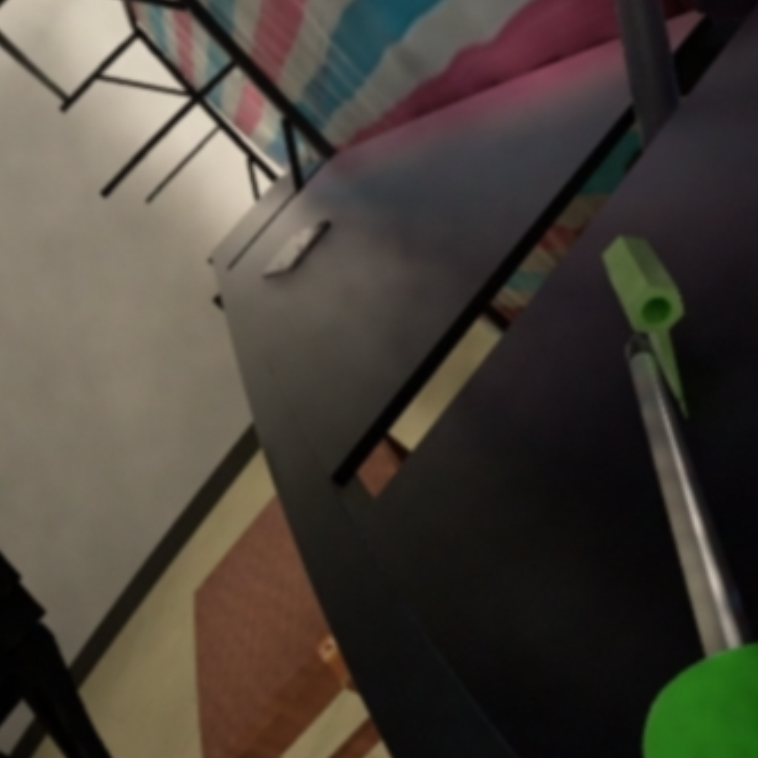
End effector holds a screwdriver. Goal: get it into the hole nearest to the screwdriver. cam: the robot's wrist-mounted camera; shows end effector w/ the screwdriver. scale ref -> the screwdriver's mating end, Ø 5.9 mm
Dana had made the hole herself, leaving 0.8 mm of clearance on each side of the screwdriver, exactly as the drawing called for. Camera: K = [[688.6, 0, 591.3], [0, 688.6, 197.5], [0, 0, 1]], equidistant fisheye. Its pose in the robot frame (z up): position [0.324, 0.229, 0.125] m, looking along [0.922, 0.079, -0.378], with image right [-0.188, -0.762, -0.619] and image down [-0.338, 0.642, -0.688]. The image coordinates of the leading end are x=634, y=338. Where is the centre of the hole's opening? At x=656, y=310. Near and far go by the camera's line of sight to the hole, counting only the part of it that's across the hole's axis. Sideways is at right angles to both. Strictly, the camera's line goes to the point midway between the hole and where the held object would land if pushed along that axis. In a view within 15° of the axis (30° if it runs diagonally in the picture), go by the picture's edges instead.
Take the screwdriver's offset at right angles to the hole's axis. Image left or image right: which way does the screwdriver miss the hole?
Image left

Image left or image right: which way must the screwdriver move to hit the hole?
Image right

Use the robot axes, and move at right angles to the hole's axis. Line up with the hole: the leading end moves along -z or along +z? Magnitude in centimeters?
0.12 cm +z

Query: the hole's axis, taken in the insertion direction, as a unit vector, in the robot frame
[1.00, 0.00, 0.00]

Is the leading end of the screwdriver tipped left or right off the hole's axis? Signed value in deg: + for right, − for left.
3

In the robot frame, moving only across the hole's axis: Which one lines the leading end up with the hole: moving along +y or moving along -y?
-y

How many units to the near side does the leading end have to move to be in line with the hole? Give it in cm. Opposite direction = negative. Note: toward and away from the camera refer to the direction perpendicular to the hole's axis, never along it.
0.32

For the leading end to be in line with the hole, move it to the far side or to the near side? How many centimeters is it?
0.32 cm to the near side

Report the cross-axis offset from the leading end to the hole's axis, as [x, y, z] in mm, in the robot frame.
[0.0, -8.2, 1.2]

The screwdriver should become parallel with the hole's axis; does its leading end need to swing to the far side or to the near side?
near side

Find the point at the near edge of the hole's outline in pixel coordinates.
x=650, y=299

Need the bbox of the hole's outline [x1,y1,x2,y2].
[642, 297, 670, 323]

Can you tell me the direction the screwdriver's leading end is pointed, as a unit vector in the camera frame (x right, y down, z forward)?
[-0.05, -0.17, 0.98]

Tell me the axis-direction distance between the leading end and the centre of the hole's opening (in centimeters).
0.16

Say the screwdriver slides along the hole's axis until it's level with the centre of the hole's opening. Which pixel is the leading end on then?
x=633, y=334
